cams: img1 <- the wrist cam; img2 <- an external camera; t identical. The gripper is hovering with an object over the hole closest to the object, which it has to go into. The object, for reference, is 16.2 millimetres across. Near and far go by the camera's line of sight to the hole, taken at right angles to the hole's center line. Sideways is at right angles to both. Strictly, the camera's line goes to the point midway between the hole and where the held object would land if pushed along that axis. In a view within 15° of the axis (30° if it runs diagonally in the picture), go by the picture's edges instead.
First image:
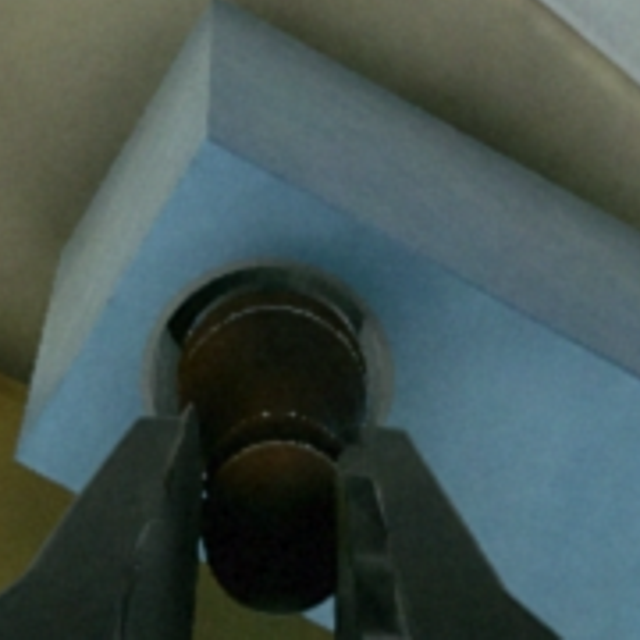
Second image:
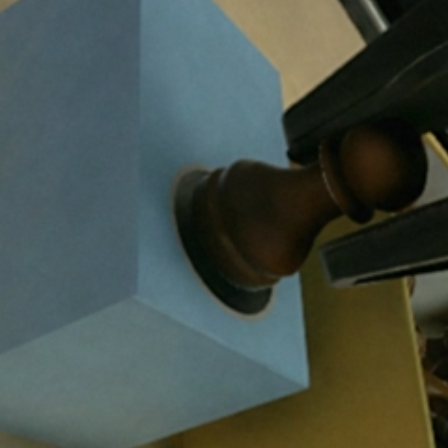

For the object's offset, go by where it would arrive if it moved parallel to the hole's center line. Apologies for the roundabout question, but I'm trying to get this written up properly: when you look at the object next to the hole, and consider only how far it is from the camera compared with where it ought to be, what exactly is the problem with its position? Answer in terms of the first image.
It's too close to the camera
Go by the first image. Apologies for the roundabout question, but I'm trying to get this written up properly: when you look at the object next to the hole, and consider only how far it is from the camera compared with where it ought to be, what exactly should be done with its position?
Move it farther from the camera
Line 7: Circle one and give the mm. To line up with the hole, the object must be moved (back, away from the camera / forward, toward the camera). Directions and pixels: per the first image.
Back, away from the camera, 2.4 mm
